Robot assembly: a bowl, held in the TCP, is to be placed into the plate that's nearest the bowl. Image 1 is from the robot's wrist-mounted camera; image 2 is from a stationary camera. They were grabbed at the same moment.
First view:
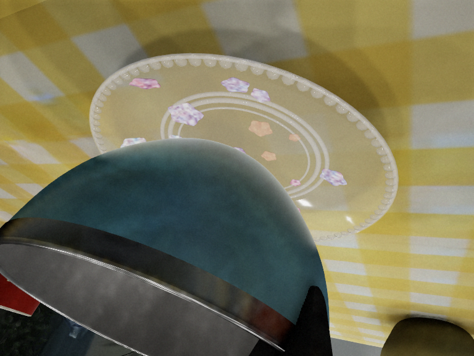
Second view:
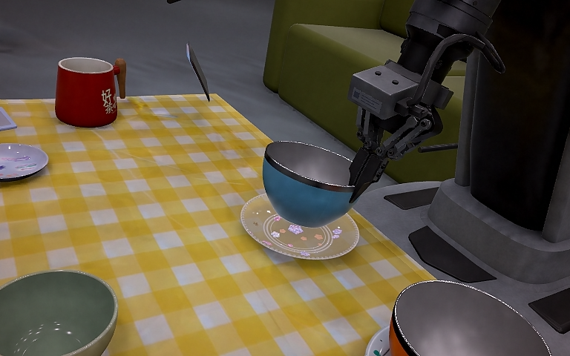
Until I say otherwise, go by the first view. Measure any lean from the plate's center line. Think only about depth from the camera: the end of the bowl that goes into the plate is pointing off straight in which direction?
Away from the camera
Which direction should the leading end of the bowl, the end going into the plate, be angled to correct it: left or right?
left
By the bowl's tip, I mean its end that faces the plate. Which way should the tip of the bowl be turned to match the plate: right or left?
Left
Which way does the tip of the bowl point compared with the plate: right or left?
Right
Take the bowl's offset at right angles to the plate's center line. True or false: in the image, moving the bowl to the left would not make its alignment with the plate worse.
False
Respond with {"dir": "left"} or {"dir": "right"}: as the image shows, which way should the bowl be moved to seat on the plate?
{"dir": "right"}
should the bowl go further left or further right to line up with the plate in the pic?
further right
